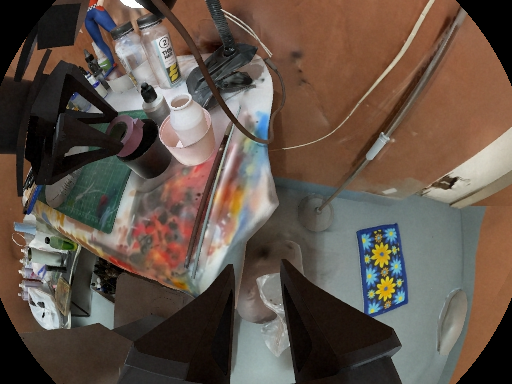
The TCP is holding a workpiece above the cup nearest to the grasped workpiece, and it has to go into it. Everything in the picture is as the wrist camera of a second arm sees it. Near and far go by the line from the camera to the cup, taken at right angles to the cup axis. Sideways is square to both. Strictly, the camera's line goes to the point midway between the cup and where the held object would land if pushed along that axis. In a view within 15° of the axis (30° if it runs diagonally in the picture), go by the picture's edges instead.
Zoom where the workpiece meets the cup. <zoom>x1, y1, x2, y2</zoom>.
<zoom>70, 70, 200, 200</zoom>
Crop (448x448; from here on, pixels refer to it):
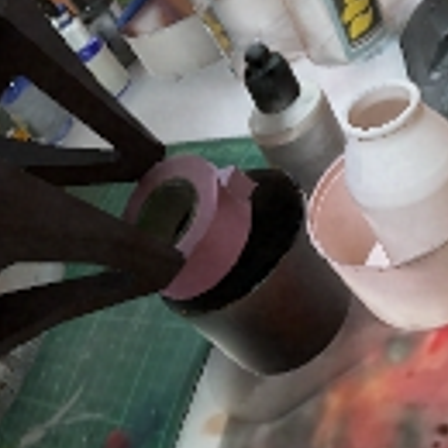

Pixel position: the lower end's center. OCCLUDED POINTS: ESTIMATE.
(198, 236)

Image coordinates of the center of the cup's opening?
(225, 236)

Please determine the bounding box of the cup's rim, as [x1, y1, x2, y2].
[157, 169, 300, 312]

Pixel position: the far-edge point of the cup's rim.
(194, 200)

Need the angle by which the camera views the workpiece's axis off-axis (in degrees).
45

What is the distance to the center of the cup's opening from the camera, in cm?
25.3 cm

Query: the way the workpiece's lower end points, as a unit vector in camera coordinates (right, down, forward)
[0.00, 0.13, 0.99]

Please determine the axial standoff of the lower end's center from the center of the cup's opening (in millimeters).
21.7

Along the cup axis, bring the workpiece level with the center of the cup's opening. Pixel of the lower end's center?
(230, 272)

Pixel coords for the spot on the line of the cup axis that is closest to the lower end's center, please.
(195, 199)

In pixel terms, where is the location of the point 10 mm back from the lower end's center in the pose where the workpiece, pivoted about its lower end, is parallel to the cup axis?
(182, 217)

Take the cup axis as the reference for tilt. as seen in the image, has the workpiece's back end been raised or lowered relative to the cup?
it's been lowered.

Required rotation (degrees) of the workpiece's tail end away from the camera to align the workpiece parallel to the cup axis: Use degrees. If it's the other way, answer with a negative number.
9

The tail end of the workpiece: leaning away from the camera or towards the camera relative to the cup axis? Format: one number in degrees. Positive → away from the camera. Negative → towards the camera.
-9

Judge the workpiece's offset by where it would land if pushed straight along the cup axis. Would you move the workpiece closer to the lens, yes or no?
No

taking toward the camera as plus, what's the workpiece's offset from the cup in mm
+16.8 mm

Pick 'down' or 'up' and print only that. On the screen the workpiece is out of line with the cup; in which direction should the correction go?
up
